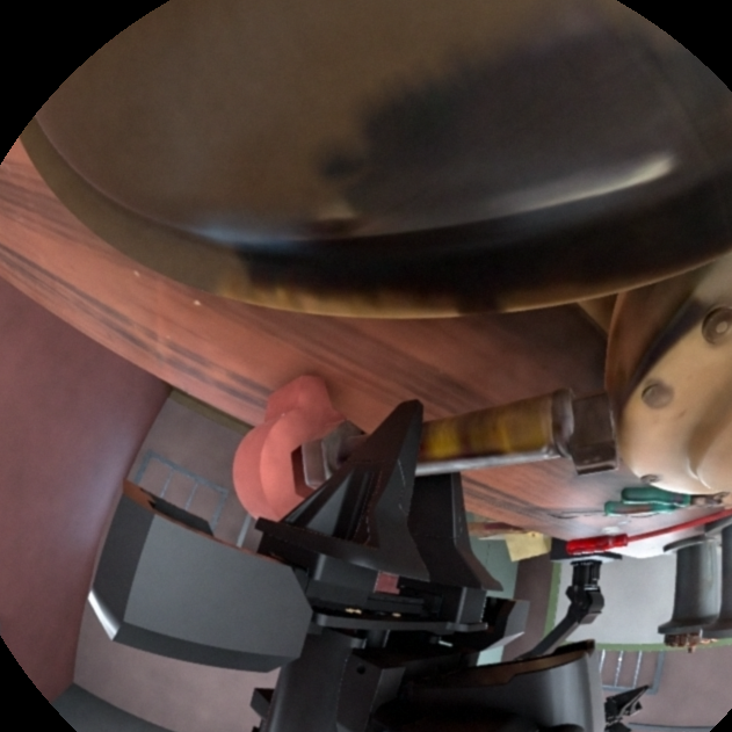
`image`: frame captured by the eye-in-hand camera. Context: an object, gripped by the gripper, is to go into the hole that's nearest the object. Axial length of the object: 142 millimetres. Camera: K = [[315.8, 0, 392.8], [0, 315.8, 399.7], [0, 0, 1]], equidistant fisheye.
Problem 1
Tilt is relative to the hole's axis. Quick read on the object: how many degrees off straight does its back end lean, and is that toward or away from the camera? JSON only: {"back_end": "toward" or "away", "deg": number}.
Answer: {"back_end": "away", "deg": 4.0}
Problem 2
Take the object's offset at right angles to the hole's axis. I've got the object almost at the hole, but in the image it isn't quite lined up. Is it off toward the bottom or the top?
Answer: top
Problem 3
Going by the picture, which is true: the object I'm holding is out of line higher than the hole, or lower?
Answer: higher
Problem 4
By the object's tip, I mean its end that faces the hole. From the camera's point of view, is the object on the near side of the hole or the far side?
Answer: The far side.
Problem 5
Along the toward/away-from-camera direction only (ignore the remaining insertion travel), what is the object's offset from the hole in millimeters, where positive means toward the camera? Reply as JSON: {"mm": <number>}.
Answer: {"mm": -2.7}
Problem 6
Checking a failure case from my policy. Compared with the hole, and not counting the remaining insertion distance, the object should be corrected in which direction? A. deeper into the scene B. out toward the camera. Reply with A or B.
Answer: B
